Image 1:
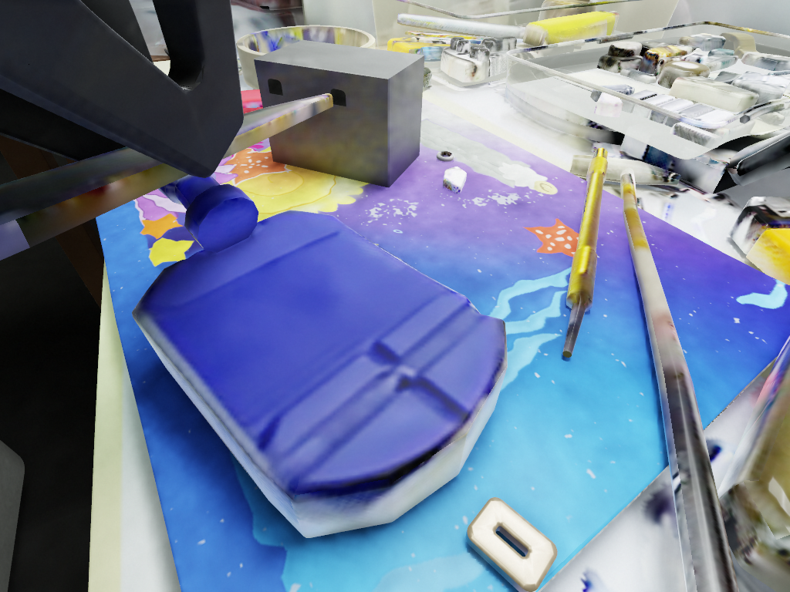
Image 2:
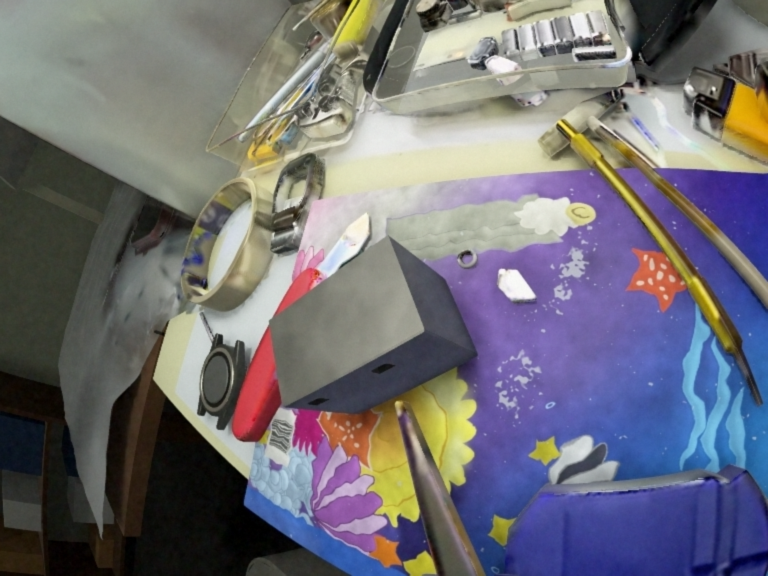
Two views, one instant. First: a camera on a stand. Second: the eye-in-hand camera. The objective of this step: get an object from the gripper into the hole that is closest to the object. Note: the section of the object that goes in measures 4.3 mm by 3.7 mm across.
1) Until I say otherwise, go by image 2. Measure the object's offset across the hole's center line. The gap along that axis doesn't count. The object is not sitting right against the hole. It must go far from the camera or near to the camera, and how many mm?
Far from the camera, by 4.6 mm.

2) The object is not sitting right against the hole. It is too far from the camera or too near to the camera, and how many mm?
Too near to the camera, by 4.6 mm.

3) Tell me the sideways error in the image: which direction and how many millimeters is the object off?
Right, 1.8 mm

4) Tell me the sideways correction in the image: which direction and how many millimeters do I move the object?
Left, 1.8 mm

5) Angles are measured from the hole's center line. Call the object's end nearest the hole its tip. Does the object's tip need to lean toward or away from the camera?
It needs to lean toward the camera.
